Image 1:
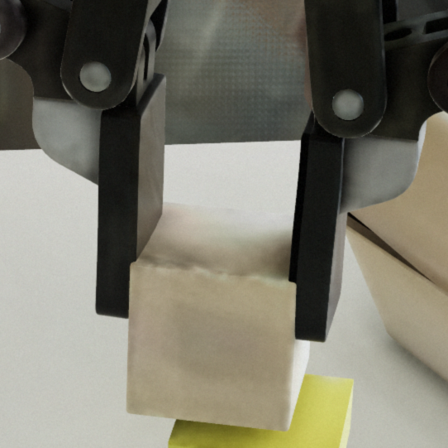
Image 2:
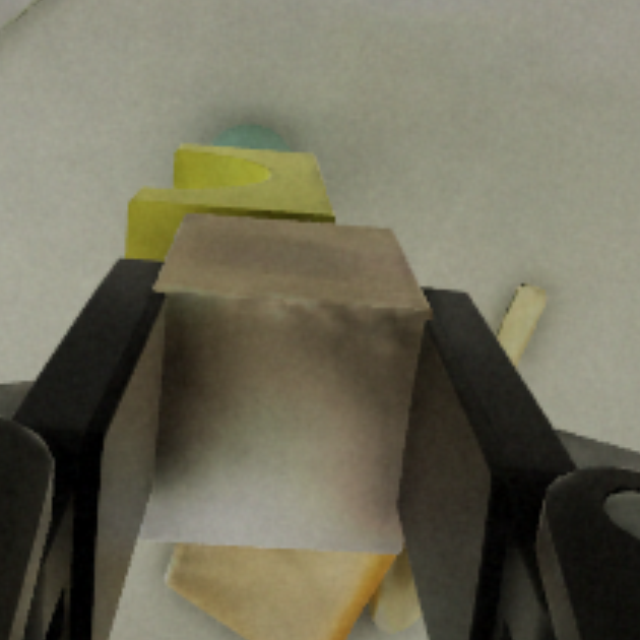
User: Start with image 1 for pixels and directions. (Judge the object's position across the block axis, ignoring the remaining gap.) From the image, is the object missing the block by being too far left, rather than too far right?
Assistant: Yes
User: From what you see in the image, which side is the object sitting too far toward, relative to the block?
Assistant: The left
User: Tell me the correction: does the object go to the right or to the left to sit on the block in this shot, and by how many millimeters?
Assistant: To the right, 8 millimeters
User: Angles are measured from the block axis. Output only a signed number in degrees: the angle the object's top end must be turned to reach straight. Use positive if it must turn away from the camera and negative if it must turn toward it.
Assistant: -3
